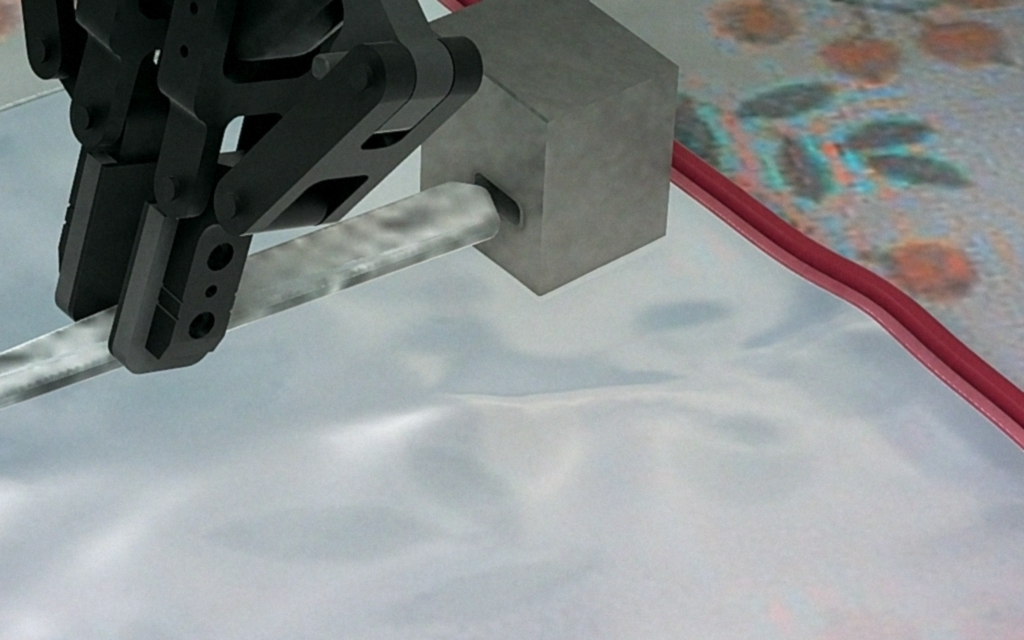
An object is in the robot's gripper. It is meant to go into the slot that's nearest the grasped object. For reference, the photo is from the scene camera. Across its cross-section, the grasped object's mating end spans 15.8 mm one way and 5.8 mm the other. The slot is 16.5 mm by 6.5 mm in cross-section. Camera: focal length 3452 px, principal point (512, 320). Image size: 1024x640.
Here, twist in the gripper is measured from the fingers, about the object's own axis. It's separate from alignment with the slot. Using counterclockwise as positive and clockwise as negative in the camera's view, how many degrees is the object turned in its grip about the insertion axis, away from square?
-16°
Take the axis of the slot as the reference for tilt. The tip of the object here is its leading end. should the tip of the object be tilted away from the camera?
no
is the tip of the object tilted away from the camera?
yes
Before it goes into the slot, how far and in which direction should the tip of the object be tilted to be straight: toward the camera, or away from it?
3° toward the camera
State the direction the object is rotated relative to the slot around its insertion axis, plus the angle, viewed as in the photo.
clockwise, 15°
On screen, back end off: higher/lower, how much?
Higher, 3°
